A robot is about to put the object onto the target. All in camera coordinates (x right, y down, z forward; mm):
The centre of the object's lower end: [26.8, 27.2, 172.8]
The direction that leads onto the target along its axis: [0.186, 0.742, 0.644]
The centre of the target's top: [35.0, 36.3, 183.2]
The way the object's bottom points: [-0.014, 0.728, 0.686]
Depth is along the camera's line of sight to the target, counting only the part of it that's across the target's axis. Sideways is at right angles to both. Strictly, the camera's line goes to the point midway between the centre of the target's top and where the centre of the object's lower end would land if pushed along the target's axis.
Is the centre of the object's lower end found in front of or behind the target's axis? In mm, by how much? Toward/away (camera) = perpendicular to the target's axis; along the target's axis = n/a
2.0 mm in front
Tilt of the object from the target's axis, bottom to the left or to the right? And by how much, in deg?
11.6° left
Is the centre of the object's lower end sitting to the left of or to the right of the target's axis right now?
left
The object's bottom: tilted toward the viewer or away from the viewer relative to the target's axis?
away
